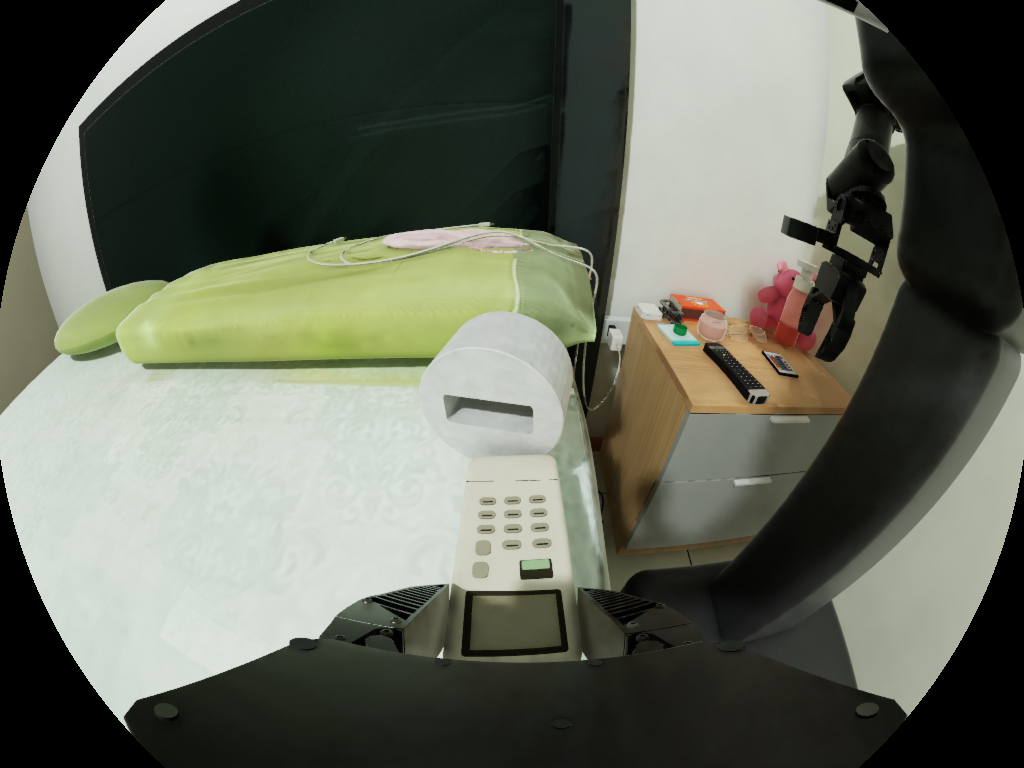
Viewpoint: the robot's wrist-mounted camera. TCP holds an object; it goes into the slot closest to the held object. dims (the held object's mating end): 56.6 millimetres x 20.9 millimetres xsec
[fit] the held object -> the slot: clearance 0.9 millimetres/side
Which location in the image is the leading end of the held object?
[512, 465]
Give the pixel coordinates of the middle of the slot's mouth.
[487, 414]
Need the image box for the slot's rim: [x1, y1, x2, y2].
[442, 394, 533, 434]
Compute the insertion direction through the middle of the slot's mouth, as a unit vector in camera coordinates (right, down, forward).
[0.25, -0.56, 0.79]
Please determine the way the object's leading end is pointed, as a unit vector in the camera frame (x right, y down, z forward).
[0.00, -0.45, 0.89]
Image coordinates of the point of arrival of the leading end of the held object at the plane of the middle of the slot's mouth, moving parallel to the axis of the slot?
[515, 457]
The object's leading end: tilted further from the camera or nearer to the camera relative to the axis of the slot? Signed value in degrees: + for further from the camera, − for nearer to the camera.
+12
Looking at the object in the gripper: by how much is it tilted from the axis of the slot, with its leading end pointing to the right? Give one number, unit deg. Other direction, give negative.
-11
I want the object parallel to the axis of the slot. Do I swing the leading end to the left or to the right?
right
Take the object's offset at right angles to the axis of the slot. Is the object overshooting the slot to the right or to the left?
right
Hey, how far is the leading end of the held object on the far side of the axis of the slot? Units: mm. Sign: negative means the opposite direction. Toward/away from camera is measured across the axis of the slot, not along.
+27.8
